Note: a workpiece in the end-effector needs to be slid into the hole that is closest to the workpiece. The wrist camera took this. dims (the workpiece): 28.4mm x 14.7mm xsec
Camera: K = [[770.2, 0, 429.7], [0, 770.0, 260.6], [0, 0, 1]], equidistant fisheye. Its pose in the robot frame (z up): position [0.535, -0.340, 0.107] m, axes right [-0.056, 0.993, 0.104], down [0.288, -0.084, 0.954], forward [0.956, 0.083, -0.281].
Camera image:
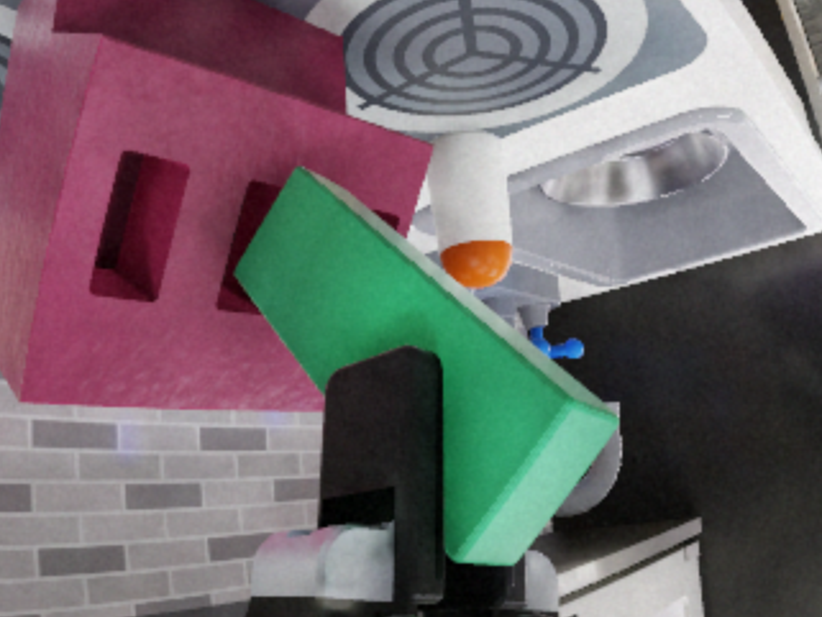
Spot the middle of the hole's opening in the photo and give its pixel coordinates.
[261, 250]
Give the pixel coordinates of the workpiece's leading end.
[288, 230]
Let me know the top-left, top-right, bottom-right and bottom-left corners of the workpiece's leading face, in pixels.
[296, 161], [346, 188], [281, 293], [229, 272]
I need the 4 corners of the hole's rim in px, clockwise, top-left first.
[249, 178], [306, 192], [273, 316], [214, 309]
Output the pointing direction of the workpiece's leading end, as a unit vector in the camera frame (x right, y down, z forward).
[-0.52, -0.43, 0.73]
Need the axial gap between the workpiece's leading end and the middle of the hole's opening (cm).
0.37 cm
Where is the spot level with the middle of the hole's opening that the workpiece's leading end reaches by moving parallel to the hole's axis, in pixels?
[279, 226]
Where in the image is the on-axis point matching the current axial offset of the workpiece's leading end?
[269, 254]
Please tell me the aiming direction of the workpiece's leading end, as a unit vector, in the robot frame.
[0.60, -0.42, -0.67]
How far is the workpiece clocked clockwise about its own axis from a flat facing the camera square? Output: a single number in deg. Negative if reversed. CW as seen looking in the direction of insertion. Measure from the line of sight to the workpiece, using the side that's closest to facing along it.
-18.4
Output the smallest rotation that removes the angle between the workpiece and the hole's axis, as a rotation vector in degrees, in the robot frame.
[-11, -6, -6]
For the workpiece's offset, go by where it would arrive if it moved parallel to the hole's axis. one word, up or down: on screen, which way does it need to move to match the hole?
down
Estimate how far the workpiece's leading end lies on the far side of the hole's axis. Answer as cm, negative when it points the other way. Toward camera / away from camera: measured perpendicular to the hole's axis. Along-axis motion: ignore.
0.18
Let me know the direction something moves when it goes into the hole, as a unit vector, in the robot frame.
[0.61, -0.60, -0.52]
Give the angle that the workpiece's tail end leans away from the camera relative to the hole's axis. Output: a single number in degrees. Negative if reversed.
-4.5
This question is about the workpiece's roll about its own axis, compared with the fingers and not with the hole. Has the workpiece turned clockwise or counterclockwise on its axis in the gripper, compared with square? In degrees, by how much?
clockwise, 1.1 degrees
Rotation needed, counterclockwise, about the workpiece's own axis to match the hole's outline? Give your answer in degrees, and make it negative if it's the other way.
10.6
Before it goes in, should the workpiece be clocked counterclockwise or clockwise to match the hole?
counterclockwise
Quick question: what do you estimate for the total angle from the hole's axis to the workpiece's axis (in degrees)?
13.5 degrees
